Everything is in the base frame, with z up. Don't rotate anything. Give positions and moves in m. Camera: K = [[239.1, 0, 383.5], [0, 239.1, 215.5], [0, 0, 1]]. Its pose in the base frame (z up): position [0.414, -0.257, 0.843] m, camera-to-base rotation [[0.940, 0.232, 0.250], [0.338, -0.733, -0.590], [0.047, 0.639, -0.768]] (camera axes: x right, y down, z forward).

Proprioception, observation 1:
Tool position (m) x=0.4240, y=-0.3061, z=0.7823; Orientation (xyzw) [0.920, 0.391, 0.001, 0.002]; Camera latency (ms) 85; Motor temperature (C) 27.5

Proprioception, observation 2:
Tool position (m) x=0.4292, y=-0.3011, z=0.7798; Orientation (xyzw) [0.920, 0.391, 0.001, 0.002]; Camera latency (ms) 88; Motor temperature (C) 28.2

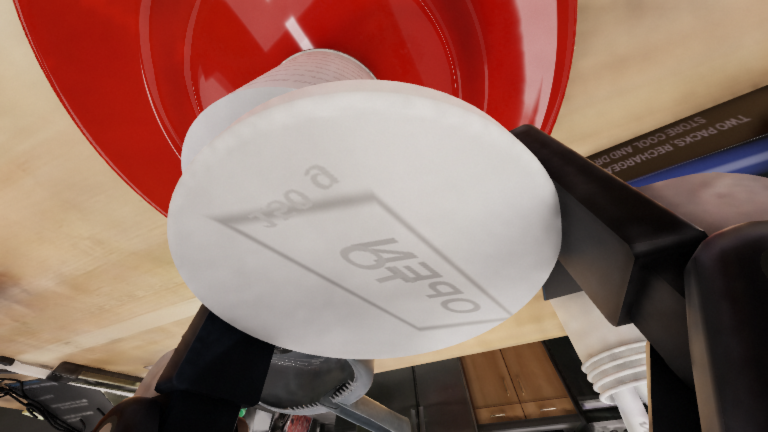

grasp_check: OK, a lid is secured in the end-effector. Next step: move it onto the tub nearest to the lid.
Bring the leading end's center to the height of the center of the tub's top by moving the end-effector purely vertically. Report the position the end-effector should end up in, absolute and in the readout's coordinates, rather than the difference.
x=0.4292, y=-0.3011, z=0.7503
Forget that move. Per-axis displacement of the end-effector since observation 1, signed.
x=0.0052, y=0.0050, z=-0.0025
